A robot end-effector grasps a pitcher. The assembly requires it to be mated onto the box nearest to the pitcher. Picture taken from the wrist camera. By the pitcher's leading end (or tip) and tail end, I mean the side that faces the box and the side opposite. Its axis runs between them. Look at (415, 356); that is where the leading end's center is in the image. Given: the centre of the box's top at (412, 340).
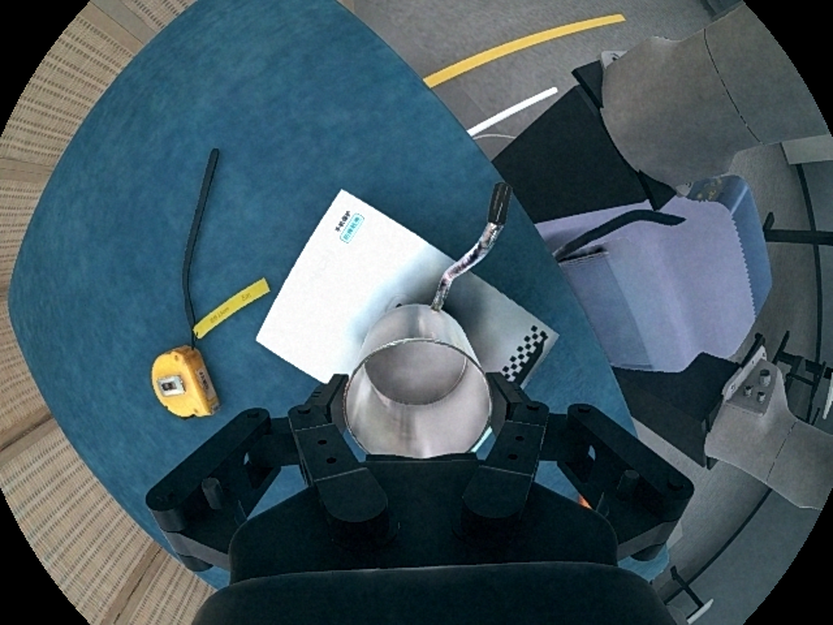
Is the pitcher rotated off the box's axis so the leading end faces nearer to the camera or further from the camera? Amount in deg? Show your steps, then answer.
If it were straight, the pitcher would be seen about 18° from end-on
It's seen about 17° from end-on
Its tail end leans 18 - 17 = 1° nearer to the camera, so its leading end points further from the camera
So: further, 1°
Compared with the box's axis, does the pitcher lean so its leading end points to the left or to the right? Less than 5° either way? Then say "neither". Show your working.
Leading end at (415, 356)
50 mm back along its center line: (417, 385)
If it were straight, that would be at (423, 386)
The difference has a component of 6.0 px to the left
At about 1.97 px/mm, that's 6.0 / 1.97 = 3.0 mm
Its tail end leans asin(3.0 / 50) = 3° that way, so its leading end points to the right
So: neither
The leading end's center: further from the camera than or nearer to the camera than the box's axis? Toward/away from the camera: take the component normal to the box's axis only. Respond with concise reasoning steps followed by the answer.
Leading end at (415, 356), box at (412, 340)
Gap along the axis ≈ 3.6 mm
Pushed straight on, it lands at (415, 355)
Its miss has a component of 15.6 px further from the camera
Scale that way ≈ 1.43 px/mm
Offset = 15.6 / 1.43 = 10.9 mm
So: further
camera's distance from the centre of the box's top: 20.7 cm
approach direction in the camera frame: [-0.08, -0.17, 0.98]
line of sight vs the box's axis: 15°
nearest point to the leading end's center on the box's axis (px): (412, 341)
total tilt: 4°
